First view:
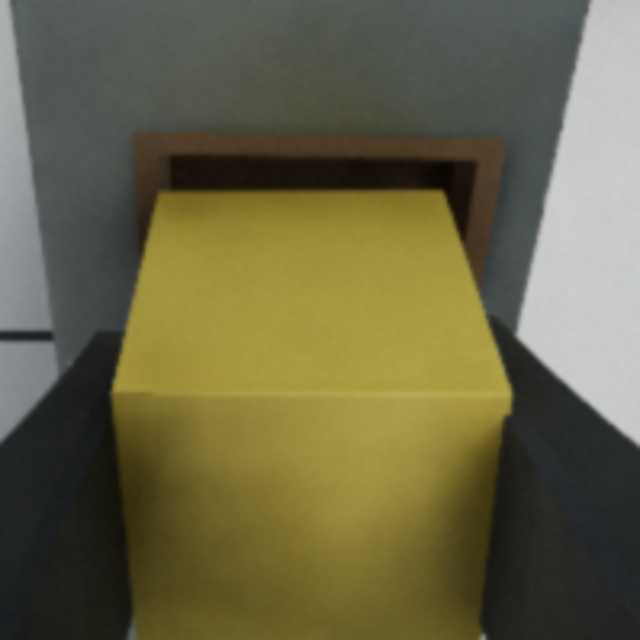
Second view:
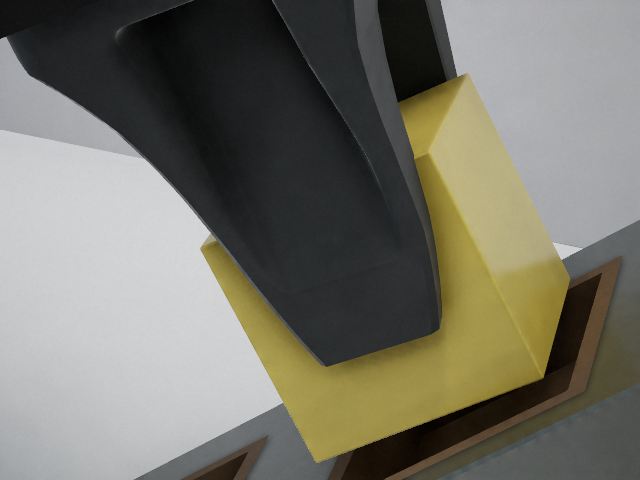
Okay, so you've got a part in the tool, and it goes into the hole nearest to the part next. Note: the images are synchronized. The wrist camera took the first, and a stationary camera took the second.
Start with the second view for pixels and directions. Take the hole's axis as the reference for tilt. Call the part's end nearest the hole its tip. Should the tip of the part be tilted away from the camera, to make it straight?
No
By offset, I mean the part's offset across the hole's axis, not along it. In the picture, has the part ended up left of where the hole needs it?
Yes
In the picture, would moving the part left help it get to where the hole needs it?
No
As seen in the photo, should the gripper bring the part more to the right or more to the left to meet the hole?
It should bring it more to the right.
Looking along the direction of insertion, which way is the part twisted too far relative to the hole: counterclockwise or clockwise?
counterclockwise
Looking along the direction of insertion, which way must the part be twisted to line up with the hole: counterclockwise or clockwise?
clockwise
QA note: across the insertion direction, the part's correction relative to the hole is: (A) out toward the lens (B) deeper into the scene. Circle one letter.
A
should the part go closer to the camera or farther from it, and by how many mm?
closer to the camera, 2.5 mm
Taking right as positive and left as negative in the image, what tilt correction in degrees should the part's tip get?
6°
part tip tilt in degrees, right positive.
-6
